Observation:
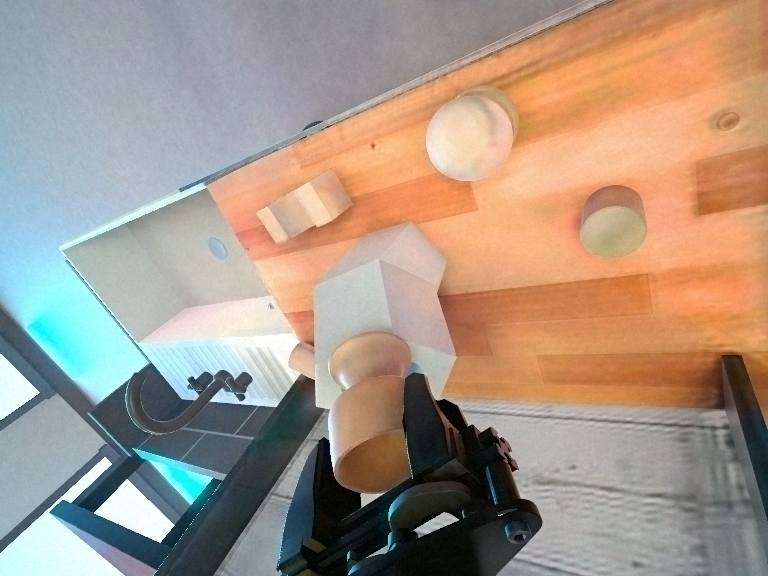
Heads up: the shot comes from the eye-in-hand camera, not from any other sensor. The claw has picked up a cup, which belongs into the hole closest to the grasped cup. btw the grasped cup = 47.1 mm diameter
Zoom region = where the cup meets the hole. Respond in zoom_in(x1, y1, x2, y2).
zoom_in(230, 226, 580, 576)
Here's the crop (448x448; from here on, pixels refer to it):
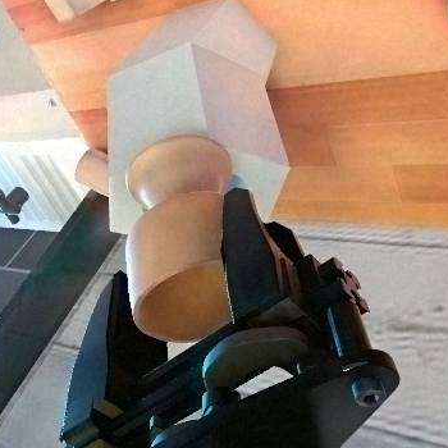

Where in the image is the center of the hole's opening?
(196, 201)

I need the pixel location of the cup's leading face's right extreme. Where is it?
(231, 163)

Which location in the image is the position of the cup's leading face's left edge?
(126, 184)

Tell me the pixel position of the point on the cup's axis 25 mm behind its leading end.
(190, 224)

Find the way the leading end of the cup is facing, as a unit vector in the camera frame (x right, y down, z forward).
[-0.18, -0.58, 0.79]

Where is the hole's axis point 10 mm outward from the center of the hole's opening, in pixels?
(199, 221)

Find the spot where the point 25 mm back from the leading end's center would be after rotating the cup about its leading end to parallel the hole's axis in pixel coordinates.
(187, 231)

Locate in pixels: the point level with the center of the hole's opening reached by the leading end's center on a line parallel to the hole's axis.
(178, 165)

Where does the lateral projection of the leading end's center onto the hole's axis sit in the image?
(197, 209)

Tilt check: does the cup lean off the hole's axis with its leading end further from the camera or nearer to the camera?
further

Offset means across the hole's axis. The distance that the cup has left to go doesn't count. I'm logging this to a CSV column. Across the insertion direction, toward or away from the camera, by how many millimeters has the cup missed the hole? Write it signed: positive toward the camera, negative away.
30

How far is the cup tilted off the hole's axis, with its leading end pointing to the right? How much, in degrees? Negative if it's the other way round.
-3

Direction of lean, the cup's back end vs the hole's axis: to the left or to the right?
right

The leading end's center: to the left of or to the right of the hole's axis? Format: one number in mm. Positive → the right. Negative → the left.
-5

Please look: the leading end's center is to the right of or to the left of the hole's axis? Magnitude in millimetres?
5 mm left
